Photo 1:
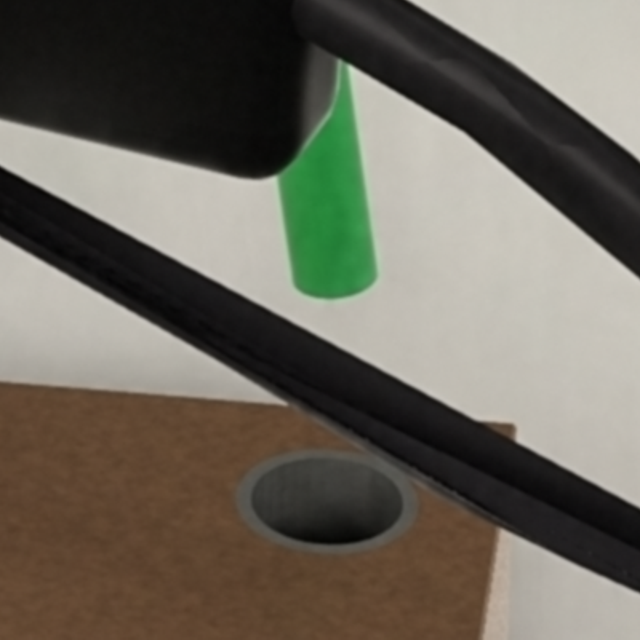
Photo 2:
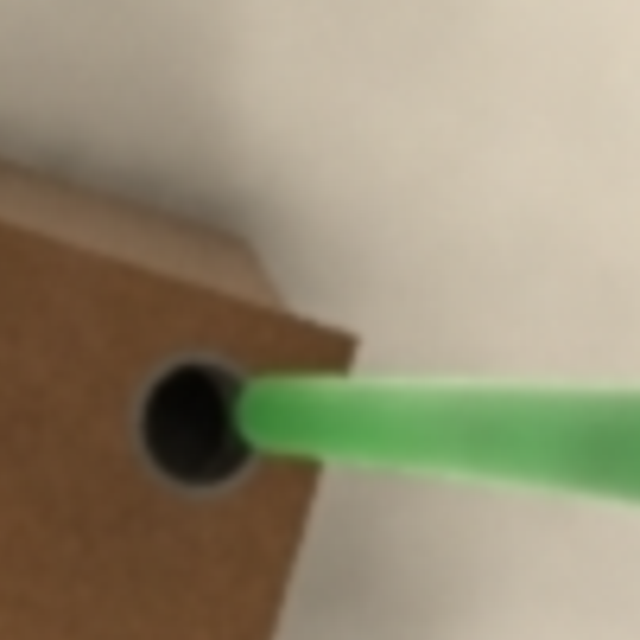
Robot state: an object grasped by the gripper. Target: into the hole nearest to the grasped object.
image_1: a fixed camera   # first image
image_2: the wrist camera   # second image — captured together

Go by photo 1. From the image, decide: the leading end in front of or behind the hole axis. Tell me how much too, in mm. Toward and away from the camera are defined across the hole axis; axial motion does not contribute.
behind, 2.3 mm

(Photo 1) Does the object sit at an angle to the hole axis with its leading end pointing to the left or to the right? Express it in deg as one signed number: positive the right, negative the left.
7

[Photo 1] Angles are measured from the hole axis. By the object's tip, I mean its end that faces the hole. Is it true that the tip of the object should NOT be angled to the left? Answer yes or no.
no

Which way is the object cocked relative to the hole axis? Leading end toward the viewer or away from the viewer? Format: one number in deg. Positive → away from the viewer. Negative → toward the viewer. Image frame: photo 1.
0
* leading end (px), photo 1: (334, 274)
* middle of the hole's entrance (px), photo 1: (327, 501)
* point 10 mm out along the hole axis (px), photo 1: (329, 407)
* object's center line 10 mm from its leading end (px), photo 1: (322, 178)
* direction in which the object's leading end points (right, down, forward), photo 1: [0.10, 0.86, 0.50]
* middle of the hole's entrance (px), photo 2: (200, 424)
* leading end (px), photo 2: (272, 413)
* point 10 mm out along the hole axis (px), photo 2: (229, 428)
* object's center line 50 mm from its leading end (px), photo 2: (390, 425)
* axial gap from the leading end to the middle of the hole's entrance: 22.4 mm
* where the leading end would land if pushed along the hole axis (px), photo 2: (205, 404)
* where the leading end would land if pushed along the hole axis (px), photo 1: (328, 486)

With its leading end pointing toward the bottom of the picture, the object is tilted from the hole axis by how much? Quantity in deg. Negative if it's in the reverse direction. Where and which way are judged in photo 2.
0

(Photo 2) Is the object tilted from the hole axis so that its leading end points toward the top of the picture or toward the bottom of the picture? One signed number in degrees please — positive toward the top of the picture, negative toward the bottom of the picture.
0
